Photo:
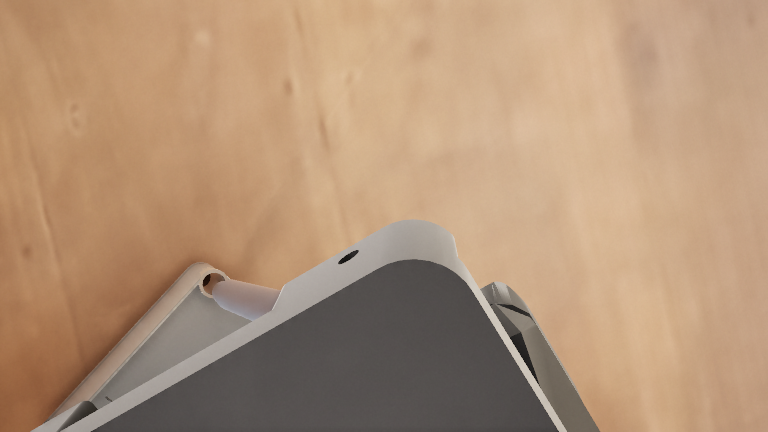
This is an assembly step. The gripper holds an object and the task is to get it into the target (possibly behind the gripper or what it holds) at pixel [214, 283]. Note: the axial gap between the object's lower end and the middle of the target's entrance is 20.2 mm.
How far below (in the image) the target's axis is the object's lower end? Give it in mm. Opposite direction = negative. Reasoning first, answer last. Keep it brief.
Leading end at x=223, y=292, target at x=214, y=283
Gap along the axis ≈ 20.2 mm
Pushed straight in, it lands at x=217, y=289
Its miss has a component of 5.9 px toward the bottom of the picture
Scale that way ≈ 1.75 px/mm
Offset = 5.9 / 1.75 = 3.4 mm
Final answer: 3.4
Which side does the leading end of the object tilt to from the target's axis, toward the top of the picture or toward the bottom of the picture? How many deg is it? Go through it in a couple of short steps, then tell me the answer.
Leading end at x=223, y=292
50 mm back along its center line: x=244, y=299
If it were straight, that would be at x=241, y=301
The difference has a component of 1.8 px toward the top of the picture
At about 2.09 px/mm, that's 1.8 / 2.09 = 0.9 mm
Its tail end leans asin(0.9 / 50) = 1° that way, so its leading end points toward the bottom of the picture
Final answer: Down, 1 degree
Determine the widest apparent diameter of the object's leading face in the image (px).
23 px
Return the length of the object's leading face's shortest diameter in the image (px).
22 px
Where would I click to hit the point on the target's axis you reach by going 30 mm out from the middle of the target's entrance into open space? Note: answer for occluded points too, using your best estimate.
x=222, y=287
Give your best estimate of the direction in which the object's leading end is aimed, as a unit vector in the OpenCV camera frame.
[-0.41, 0.03, 0.91]
